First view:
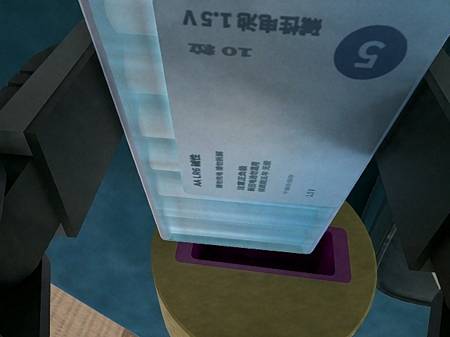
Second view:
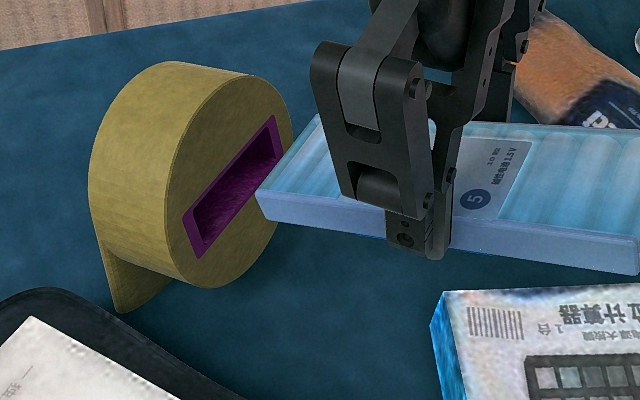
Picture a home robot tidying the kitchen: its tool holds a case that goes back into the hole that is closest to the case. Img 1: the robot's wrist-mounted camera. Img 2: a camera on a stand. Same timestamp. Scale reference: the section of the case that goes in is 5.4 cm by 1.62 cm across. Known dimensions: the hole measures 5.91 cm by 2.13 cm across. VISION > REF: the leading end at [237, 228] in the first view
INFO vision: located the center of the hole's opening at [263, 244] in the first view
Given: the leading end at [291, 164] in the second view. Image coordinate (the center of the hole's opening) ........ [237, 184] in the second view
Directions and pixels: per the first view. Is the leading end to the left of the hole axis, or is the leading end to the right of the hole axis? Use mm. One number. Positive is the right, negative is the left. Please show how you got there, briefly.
Leading end at [237, 228], hole at [263, 244]
Gap along the axis ≈ 22.3 mm
Pushed straight in, it lands at [234, 257]
Its miss has a component of 26.9 px to the left
Scale that way ≈ 2.41 px/mm
Offset = 26.9 / 2.41 = 11.2 mm
So: -11.2
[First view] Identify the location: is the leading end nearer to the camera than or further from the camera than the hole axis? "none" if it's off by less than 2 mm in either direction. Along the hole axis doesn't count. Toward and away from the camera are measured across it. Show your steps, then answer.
The first view: leading end at [237, 228], hole at [263, 244]
The second view: leading end at [291, 164], hole at [237, 184]
Let g be the gap along the axis, d the offset away from the first view's camera, and s the offset to the right in the first view
s ≈ -11.2 mm
In the first view it looks 3.4 mm out along the axis: 0.51 g + 0.86 d + 0.06 s = 3.4
In the second view it looks 19.7 mm out along the axis: 0.84 g + 0.38 d - 0.38 s = 19.7
Solving: g = 22.2 mm, d = -8.4 mm
So: nearer
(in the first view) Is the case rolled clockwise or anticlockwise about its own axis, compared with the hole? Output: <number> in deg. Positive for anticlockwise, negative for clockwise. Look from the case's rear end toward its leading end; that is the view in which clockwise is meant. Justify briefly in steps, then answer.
Across its leading end, its midline runs from [164, 221] to [310, 235]
Matched to the hole, that would run from [165, 219] to [310, 237]
So it's rolled about 1° anticlockwise
So: 1
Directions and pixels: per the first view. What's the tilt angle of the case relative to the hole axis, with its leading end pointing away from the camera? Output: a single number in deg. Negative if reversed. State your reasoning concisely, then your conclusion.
Leading end at [237, 228]
50 mm back along its center line: [245, 154]
If it were straight, that would be at [248, 128]
The difference has a component of 23.9 px nearer to the camera
At about 2.7 px/mm, that's 23.9 / 2.7 = 8.9 mm
Its rear end leans asin(8.9 / 50) = 10° that way, so its leading end points further from the camera
So: 10
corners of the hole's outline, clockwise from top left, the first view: [198, 215], [332, 231], [335, 276], [190, 258]
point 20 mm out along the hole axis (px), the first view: [269, 218]
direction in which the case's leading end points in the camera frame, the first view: [-0.01, 0.51, 0.86]
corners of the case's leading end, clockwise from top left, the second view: [315, 111], [326, 139], [265, 220], [251, 193]
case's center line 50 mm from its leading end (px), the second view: [394, 173]
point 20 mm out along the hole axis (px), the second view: [275, 194]
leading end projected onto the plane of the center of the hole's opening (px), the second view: [247, 153]
